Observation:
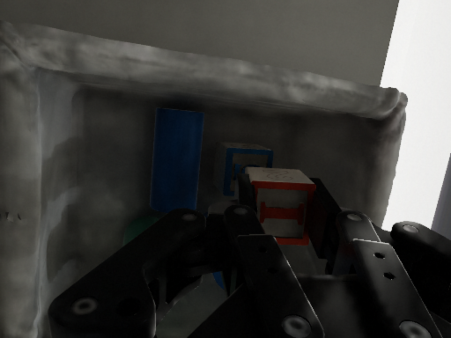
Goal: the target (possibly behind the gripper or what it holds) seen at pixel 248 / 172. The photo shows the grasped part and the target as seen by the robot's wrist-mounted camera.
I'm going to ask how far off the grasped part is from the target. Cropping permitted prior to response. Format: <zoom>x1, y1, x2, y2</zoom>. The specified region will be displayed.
<zoom>180, 120, 310, 250</zoom>
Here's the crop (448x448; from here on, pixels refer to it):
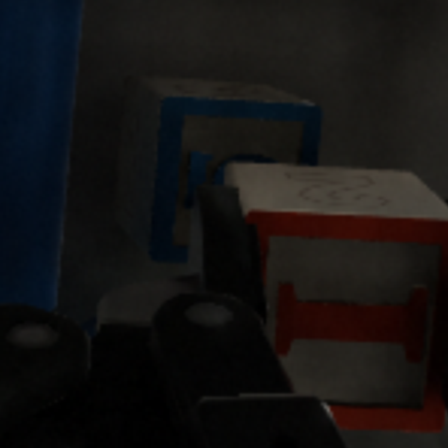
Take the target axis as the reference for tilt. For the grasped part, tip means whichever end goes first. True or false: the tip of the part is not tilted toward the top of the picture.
False
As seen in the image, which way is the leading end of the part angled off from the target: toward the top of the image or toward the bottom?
top
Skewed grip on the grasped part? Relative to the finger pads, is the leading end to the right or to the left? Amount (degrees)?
0°
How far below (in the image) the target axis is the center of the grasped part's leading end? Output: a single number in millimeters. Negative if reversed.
6.9
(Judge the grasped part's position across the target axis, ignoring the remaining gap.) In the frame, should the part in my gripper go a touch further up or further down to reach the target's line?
up
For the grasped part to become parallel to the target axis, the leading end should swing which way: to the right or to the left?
left
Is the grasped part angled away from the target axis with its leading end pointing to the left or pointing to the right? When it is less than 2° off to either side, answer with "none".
right
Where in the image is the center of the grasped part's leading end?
x=311, y=259
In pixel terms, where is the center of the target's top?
x=236, y=183
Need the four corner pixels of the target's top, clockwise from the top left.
x=161, y=94, x=325, y=103, x=307, y=266, x=147, y=263
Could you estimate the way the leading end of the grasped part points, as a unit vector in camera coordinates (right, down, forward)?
[-0.03, -0.22, 0.97]
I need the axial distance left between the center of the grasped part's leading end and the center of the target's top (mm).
26.5 mm
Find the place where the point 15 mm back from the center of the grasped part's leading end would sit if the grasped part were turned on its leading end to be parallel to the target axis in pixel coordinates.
x=349, y=286
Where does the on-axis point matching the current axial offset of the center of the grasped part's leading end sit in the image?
x=288, y=217
